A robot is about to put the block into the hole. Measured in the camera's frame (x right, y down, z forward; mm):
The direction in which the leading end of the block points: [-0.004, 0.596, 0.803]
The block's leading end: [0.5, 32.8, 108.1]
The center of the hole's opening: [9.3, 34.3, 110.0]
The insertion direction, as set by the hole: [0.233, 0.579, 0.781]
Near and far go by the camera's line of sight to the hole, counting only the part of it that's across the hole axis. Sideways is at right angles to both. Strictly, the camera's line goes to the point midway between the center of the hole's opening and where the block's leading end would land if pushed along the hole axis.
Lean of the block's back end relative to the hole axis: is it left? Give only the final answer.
No
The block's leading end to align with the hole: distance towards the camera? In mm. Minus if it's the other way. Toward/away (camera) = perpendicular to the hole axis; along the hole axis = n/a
4
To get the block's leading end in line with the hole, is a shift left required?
No
